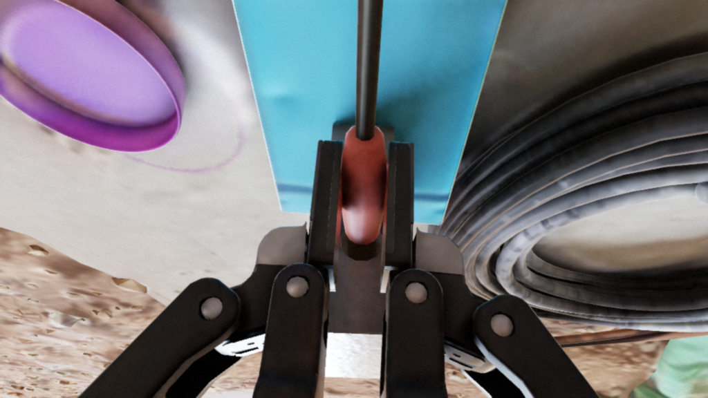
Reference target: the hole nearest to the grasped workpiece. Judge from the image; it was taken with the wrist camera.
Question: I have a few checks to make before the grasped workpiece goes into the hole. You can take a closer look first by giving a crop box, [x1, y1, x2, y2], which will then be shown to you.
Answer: [280, 140, 450, 310]
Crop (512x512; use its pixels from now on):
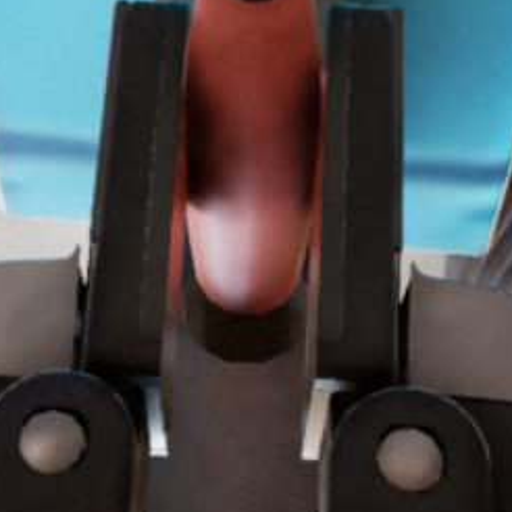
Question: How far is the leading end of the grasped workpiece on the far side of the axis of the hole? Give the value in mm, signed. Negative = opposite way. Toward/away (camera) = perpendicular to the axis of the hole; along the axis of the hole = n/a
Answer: 2
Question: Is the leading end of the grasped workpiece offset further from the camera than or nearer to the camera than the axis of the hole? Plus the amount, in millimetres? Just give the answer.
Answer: further, 2 mm
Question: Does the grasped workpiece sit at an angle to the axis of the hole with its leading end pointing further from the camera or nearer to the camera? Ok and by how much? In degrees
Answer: 0°
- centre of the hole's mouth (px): [246, 304]
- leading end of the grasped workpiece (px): [247, 277]
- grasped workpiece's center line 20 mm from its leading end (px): [251, 181]
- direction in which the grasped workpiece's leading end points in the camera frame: [0.00, 0.56, 0.83]
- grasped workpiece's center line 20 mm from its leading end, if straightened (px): [250, 181]
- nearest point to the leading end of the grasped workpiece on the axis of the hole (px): [246, 295]
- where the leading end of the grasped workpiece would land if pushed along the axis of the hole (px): [247, 285]
